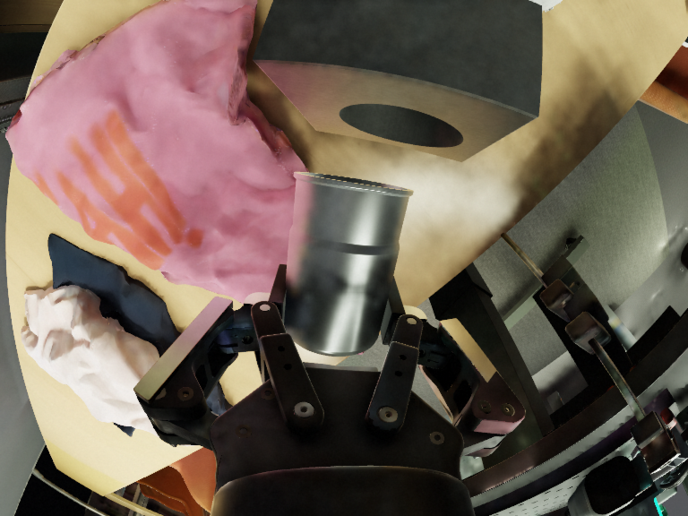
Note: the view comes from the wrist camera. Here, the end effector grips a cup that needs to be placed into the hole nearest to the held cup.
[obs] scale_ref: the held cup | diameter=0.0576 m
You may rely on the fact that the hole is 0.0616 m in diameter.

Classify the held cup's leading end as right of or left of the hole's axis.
left

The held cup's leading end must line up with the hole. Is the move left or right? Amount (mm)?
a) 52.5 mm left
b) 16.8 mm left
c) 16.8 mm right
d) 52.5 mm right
c

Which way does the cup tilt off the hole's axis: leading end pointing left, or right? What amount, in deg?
3 deg left

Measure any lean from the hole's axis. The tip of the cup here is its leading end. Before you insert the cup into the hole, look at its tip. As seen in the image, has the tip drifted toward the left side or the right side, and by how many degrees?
The left side, 3 degrees

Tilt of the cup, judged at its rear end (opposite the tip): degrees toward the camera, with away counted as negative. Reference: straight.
-7°

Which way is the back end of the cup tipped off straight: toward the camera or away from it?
The back end is tipped away from the camera.

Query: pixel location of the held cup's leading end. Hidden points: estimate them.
(354, 180)

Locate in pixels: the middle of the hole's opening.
(400, 128)

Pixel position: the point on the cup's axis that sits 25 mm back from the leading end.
(346, 230)

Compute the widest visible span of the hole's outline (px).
127

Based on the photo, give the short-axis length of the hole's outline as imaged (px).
34

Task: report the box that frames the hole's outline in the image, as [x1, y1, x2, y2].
[339, 103, 463, 147]

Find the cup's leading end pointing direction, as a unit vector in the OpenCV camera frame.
[0.15, -0.95, -0.29]

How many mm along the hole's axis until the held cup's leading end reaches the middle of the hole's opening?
30.7 mm

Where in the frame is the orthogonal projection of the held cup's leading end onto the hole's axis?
(388, 187)

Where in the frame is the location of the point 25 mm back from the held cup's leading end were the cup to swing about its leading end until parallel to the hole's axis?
(343, 230)

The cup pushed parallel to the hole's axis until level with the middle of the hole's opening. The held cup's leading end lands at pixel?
(367, 120)
